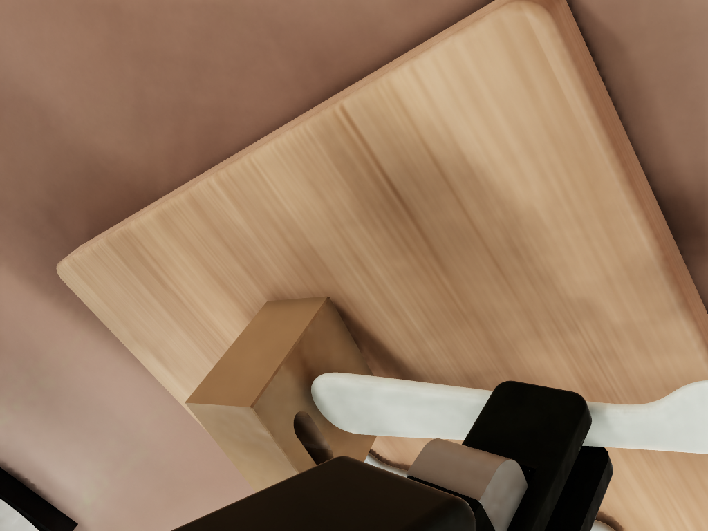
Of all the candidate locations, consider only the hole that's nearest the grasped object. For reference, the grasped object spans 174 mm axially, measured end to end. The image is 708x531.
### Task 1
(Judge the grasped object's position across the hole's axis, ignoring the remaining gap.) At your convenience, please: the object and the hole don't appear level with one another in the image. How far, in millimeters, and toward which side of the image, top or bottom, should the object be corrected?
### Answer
Toward the bottom, 12.2 mm
